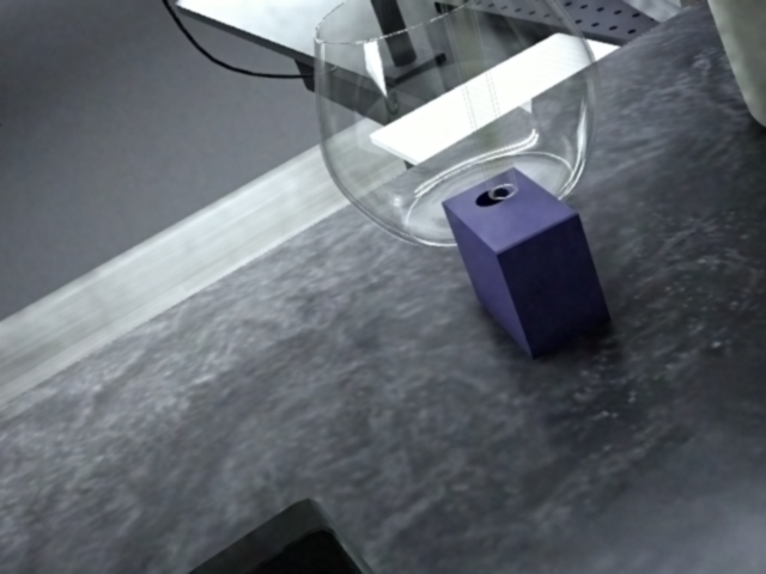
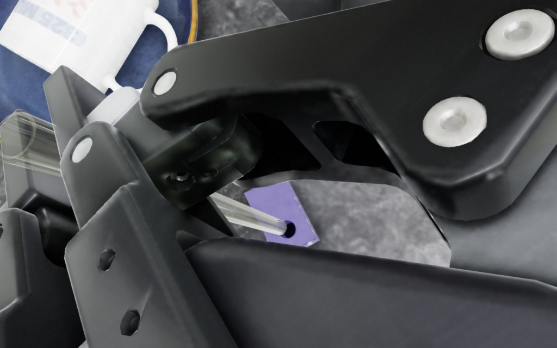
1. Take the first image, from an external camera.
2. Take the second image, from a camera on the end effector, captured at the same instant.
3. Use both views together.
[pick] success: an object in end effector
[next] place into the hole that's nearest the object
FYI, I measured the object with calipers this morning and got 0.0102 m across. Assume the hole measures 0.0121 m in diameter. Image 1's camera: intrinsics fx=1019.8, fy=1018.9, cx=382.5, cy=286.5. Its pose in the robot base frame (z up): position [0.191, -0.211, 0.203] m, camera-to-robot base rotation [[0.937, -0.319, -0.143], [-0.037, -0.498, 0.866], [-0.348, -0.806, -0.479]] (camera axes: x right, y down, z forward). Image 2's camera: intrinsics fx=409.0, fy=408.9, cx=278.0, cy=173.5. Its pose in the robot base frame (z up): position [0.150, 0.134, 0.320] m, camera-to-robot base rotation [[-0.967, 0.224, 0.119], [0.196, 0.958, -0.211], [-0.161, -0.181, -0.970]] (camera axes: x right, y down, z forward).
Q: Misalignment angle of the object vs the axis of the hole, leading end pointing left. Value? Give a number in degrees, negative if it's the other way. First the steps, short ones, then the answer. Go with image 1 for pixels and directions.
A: Leading end at (503, 192)
50 mm back along its center line: (470, 59)
If it were straight, that would be at (458, 61)
The difference has a component of 12.0 px right
At about 3.14 px/mm, that's 12.0 / 3.14 = 3.8 mm
Its back end leans asin(3.8 / 50) = 4° that way, so its leading end points left
Answer: 4

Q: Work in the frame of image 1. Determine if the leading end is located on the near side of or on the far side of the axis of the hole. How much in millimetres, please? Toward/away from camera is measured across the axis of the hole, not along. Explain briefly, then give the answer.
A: Leading end at (503, 192), hole at (492, 197)
Gap along the axis ≈ 1.4 mm
Pushed straight in, it lands at (504, 195)
Its miss has a component of 2.8 px to the near side
Scale that way ≈ 1.27 px/mm
Offset = 2.8 / 1.27 = 2.2 mm
Answer: Near side, 2.2 mm

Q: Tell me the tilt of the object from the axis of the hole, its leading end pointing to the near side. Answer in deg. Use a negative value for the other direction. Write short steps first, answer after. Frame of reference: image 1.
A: Leading end at (503, 192)
50 mm back along its center line: (470, 59)
If it were straight, that would be at (458, 61)
The difference has a component of 2.3 px to the near side
At about 1.0 px/mm, that's 2.3 / 1.0 = 2.3 mm
Its back end leans asin(2.3 / 50) = 3° that way, so its leading end points to the far side
Answer: -3
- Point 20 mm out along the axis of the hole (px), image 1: (474, 147)
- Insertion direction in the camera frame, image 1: [0.35, 0.81, 0.48]
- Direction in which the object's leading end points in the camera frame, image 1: [0.27, 0.81, 0.53]
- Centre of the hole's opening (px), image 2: (286, 229)
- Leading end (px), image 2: (279, 227)
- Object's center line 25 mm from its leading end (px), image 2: (269, 224)
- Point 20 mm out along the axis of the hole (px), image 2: (282, 227)
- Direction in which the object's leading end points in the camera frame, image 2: [0.24, 0.21, 0.95]
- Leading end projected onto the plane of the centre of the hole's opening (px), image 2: (279, 227)

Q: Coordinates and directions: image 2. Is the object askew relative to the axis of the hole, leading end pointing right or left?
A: Right

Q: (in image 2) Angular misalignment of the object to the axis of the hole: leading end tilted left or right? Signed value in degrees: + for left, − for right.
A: -5
